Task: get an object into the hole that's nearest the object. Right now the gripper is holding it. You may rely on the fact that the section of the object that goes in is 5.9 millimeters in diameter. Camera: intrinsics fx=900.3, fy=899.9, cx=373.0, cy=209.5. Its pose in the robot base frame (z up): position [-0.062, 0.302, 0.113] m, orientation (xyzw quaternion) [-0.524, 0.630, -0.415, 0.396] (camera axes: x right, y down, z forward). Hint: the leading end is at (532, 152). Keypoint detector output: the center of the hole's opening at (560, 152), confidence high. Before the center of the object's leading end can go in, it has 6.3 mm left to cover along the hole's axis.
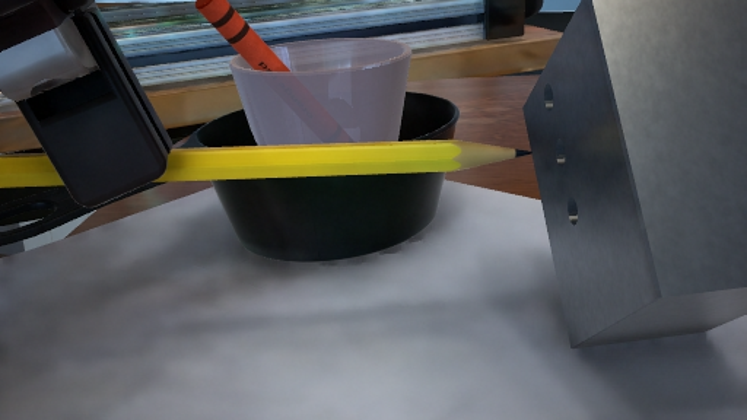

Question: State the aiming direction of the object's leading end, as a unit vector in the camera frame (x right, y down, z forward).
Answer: [0.99, -0.04, 0.11]

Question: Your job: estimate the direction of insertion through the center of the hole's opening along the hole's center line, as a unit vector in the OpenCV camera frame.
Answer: [0.99, -0.11, 0.11]

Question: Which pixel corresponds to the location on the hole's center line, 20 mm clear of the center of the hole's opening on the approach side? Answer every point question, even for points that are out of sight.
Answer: (478, 161)

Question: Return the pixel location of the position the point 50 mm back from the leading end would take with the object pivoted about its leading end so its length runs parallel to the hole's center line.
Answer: (323, 174)

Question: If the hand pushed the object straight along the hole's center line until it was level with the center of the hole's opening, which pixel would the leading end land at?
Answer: (558, 150)

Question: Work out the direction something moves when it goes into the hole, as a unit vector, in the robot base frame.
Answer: [0.00, -1.00, 0.00]

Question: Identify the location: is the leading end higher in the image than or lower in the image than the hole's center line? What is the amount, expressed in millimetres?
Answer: Higher, 0.7 mm

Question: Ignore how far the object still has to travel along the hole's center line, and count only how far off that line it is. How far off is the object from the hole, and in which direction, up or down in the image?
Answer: 0.7 mm up

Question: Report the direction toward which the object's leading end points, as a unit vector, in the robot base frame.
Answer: [-0.02, -1.00, -0.07]

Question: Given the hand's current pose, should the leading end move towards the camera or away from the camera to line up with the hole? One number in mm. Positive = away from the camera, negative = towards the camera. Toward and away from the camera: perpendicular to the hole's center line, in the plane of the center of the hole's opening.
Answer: -1.6

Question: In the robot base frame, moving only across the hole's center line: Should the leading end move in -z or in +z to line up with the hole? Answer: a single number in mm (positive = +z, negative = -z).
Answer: -0.2

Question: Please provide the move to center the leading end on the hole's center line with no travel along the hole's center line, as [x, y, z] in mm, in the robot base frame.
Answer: [-1.8, 0.0, -0.2]

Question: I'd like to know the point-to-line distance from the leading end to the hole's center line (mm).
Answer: 1.8 mm
